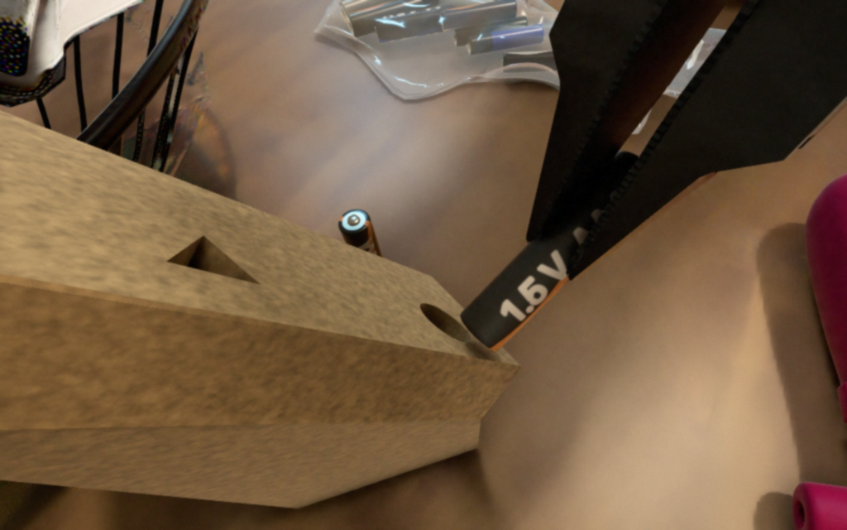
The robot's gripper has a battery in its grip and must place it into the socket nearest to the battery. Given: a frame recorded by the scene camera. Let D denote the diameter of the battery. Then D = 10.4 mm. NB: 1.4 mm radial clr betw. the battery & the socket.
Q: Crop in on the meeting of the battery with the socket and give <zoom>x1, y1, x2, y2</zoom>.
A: <zoom>320, 130, 600, 410</zoom>
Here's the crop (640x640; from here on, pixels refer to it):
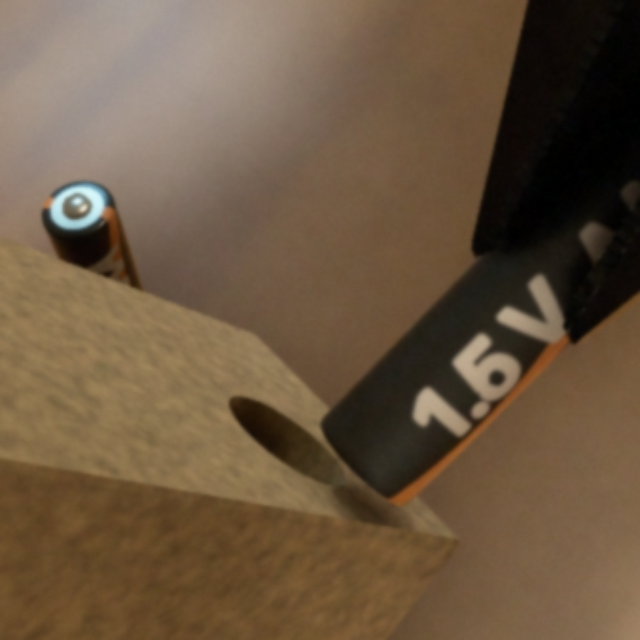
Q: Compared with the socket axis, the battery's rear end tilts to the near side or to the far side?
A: far side
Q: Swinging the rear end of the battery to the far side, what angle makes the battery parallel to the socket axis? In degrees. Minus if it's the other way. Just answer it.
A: -4
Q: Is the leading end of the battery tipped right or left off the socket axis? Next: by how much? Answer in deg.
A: left, 8 degrees
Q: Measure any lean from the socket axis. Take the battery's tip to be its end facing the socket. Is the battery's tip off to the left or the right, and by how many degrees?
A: The left, 8°
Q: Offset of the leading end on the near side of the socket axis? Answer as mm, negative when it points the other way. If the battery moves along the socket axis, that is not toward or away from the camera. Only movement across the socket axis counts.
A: 3.8
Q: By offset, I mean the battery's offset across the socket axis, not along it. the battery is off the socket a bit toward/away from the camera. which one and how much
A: toward, 3.8 mm
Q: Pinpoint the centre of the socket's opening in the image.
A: (287, 439)
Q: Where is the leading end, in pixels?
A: (357, 467)
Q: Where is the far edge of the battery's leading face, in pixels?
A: (362, 456)
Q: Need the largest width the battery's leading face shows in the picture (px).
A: 121 px
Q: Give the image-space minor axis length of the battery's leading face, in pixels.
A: 22 px
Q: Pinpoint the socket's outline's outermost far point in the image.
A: (300, 426)
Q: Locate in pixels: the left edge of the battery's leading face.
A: (314, 425)
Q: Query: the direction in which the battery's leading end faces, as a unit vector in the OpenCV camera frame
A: [-0.67, 0.72, 0.16]
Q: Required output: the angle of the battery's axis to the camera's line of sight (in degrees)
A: 79 degrees
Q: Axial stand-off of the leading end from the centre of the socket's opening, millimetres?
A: 2.9 mm
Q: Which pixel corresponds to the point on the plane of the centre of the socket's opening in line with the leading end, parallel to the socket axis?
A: (338, 492)
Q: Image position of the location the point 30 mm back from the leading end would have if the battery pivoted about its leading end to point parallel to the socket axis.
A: (571, 179)
